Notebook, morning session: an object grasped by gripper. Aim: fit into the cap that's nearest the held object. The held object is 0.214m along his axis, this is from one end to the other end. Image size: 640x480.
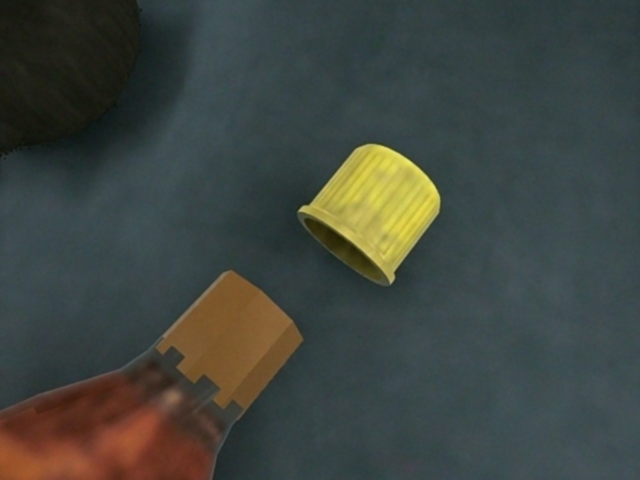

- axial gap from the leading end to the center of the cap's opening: 0.026 m
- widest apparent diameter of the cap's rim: 99 px
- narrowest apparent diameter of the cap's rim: 18 px
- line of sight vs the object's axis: 80 degrees
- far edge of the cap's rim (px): (336, 255)
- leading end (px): (262, 305)
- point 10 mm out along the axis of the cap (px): (320, 277)
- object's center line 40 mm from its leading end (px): (139, 443)
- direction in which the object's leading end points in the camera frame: [0.62, -0.70, 0.36]
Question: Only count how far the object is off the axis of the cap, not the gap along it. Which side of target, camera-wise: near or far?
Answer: Near.
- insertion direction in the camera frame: [0.62, -0.77, 0.17]
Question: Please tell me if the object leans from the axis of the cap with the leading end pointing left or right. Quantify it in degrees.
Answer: right, 2 degrees
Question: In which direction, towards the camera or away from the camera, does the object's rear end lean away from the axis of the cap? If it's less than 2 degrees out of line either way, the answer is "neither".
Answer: towards
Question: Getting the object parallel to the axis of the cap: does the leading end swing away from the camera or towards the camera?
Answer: towards
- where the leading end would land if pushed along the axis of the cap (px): (325, 227)
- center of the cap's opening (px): (342, 249)
